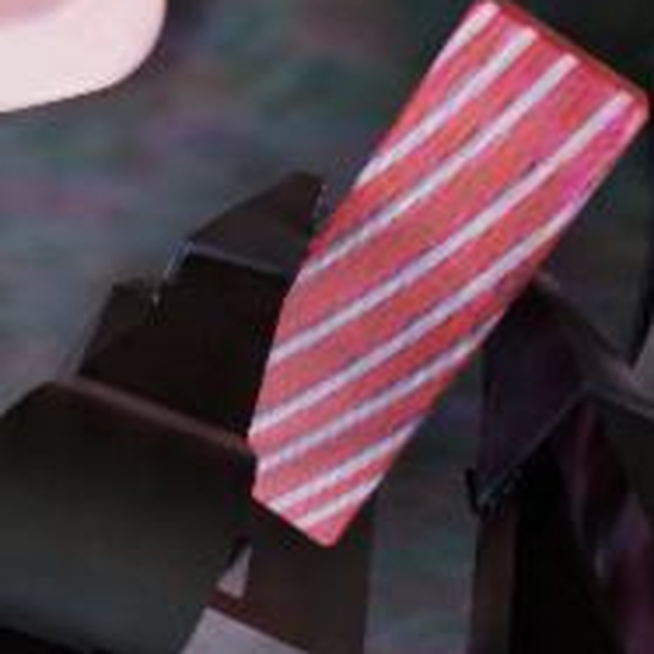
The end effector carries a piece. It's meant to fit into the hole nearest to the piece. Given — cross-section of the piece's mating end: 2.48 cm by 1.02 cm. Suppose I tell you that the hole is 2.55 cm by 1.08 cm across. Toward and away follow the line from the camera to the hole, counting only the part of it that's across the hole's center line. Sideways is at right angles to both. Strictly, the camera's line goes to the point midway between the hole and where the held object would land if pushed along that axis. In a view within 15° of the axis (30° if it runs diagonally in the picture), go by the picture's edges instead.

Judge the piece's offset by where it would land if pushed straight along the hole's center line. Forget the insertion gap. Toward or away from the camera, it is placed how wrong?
Too far away from the camera
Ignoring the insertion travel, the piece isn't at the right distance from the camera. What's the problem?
It's too far from the camera.
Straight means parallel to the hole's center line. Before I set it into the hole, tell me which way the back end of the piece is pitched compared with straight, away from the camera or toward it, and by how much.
Away from the camera by 8°
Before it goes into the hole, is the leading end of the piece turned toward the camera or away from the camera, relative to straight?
toward
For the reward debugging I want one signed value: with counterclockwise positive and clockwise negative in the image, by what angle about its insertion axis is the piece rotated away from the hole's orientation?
-15°
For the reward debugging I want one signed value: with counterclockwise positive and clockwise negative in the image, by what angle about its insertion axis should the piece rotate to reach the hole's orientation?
15°
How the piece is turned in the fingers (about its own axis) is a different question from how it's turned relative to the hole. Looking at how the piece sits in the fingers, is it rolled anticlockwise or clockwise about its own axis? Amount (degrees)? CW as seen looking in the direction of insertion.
18° clockwise
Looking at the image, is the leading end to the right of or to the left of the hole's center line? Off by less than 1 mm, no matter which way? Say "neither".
right
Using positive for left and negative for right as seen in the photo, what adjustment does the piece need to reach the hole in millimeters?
+6.3 mm
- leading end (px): [264, 482]
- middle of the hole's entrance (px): [169, 531]
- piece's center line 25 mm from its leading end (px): [357, 349]
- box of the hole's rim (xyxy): [76, 465, 253, 599]
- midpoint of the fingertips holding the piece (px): [402, 261]
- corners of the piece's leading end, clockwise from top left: [205, 416], [345, 514], [328, 552], [179, 448]
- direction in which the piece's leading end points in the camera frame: [-0.53, 0.80, 0.29]
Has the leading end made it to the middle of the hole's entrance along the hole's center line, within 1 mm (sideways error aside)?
no
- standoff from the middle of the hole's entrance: 1.26 cm
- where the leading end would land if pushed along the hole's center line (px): [222, 535]
